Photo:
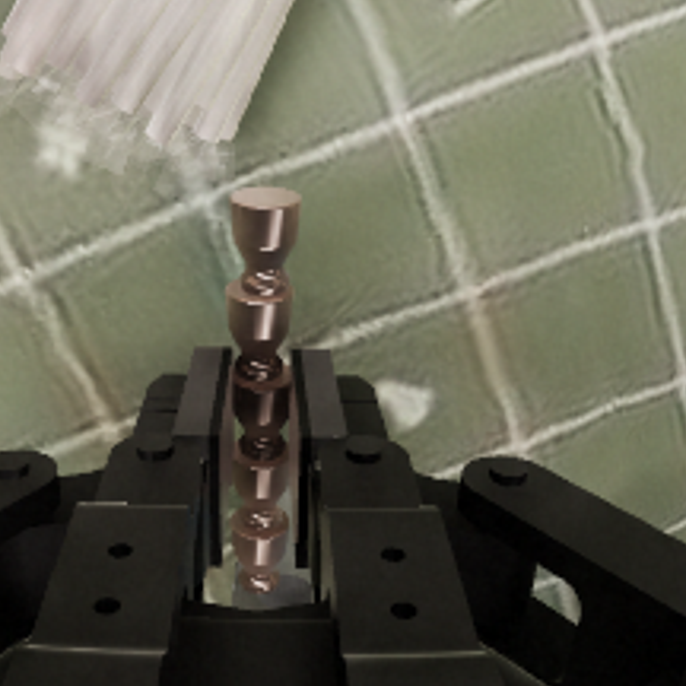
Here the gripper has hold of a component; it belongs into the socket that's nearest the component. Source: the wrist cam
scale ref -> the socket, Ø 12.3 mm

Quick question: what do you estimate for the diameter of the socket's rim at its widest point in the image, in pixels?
60 px

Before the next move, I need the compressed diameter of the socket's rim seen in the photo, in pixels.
37 px

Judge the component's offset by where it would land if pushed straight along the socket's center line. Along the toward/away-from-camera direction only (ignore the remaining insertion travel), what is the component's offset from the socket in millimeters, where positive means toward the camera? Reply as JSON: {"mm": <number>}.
{"mm": 2}

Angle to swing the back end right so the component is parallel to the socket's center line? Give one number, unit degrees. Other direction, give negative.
4

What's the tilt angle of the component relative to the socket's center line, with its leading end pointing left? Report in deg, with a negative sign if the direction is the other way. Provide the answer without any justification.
-4

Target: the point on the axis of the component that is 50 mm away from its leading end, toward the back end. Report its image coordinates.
(261,361)

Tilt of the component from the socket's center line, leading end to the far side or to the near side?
Far side

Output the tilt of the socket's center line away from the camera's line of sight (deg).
51 deg

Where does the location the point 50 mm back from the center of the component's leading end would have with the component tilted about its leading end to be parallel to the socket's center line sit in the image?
(284,357)

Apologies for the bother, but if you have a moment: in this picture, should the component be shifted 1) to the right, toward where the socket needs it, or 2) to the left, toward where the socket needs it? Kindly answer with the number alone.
1

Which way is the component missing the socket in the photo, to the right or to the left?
It's missing it to the left.

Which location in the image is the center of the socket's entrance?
(285,592)

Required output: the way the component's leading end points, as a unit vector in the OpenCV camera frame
[-0.01, 0.90, 0.43]

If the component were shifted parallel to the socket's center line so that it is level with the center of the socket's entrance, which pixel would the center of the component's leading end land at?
(257,596)

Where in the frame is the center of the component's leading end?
(259,582)
